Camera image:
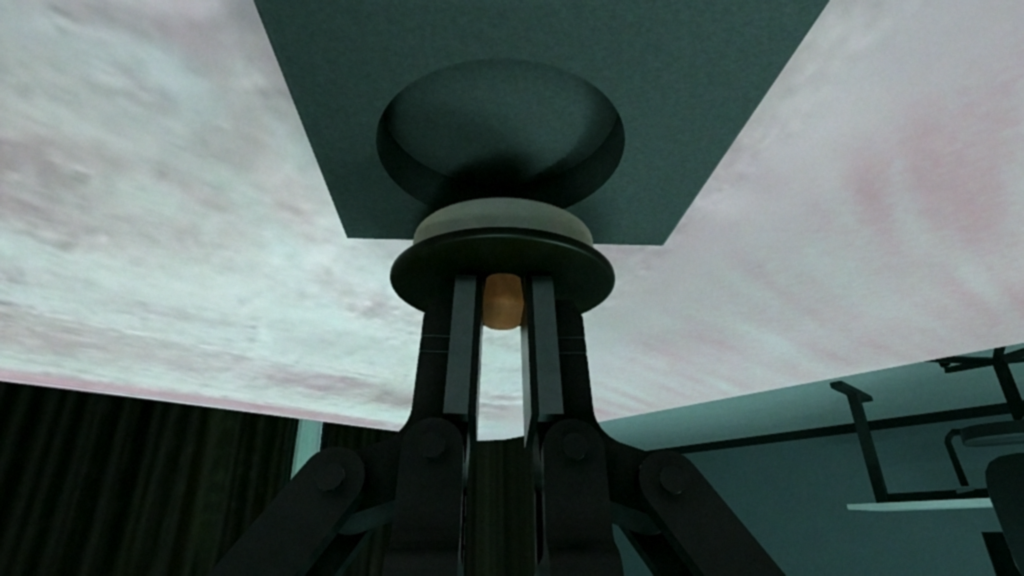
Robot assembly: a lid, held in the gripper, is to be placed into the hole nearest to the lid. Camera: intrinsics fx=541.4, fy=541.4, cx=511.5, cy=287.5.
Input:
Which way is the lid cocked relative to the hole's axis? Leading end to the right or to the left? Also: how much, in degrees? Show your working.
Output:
Leading end at (503, 245)
20 mm back along its center line: (502, 312)
If it were straight, that would be at (504, 312)
The difference has a component of 1.7 px to the left
At about 3.83 px/mm, that's 1.7 / 3.83 = 0.4 mm
Its tail end leans asin(0.4 / 20) = 1° that way, so its leading end points to the right
Answer: right, 1 degree

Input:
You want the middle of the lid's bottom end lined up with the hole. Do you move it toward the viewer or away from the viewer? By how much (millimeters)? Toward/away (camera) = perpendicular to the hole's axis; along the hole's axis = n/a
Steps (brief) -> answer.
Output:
Leading end at (503, 245), hole at (501, 155)
Gap along the axis ≈ 13.2 mm
Pushed straight in, it lands at (502, 204)
Its miss has a component of 48.7 px away from the viewer
Scale that way ≈ 2.22 px/mm
Offset = 48.7 / 2.22 = 21.9 mm
Answer: toward, 21.9 mm

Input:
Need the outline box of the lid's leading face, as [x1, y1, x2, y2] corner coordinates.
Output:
[413, 195, 592, 281]

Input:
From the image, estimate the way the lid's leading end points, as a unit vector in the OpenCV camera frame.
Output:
[0.00, -0.92, 0.40]

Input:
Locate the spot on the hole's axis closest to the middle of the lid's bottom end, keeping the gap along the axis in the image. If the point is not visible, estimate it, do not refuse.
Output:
(501, 200)
